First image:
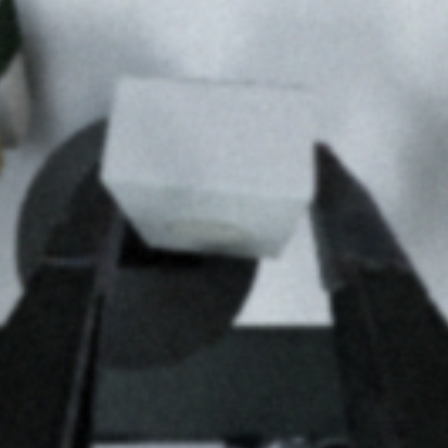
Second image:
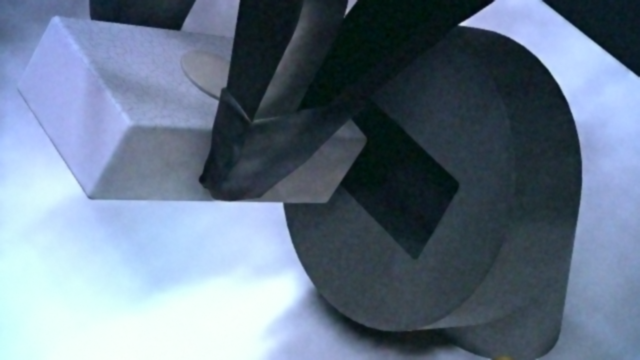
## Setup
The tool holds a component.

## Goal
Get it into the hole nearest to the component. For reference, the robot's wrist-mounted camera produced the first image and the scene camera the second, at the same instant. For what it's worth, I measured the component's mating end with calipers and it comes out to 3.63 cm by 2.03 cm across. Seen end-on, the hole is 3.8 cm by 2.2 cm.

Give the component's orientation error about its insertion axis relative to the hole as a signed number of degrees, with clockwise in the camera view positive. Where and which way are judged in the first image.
6°
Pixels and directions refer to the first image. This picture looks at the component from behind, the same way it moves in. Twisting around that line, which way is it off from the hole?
Clockwise.
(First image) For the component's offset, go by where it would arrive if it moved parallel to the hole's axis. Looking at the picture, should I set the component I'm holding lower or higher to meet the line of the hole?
lower
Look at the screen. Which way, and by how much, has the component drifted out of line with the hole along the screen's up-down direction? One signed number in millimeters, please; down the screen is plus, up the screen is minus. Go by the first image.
-1 mm
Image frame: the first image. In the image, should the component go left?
Yes
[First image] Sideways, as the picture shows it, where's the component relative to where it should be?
Too far right
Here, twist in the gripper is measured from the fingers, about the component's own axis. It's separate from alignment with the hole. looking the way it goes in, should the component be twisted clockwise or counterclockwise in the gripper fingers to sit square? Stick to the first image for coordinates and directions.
counterclockwise
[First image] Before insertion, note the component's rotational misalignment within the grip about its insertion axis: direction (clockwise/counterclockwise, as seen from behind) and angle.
Clockwise, 6°
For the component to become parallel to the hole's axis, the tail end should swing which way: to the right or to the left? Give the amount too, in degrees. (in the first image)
0 degrees
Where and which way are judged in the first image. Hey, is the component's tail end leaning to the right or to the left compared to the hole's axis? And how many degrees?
0 degrees
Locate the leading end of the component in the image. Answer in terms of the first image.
(215, 216)
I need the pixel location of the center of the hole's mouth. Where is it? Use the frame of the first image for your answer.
(137, 226)
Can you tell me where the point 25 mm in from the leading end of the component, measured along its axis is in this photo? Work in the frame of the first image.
(213, 194)
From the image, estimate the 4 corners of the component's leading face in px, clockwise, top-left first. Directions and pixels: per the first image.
(156, 174), (281, 185), (279, 261), (146, 247)
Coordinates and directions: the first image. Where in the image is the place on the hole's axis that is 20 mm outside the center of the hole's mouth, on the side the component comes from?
(127, 211)
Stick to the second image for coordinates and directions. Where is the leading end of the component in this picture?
(308, 122)
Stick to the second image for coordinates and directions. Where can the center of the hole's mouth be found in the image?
(388, 174)
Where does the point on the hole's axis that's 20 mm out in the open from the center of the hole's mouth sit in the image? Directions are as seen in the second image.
(328, 172)
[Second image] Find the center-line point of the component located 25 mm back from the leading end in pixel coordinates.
(230, 117)
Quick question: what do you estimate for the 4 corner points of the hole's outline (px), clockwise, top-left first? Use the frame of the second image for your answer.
(361, 90), (460, 184), (415, 262), (321, 165)
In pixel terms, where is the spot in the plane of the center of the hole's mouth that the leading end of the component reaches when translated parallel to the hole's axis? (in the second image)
(329, 124)
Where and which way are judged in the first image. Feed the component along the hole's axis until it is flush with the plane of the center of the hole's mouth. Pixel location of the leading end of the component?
(215, 221)
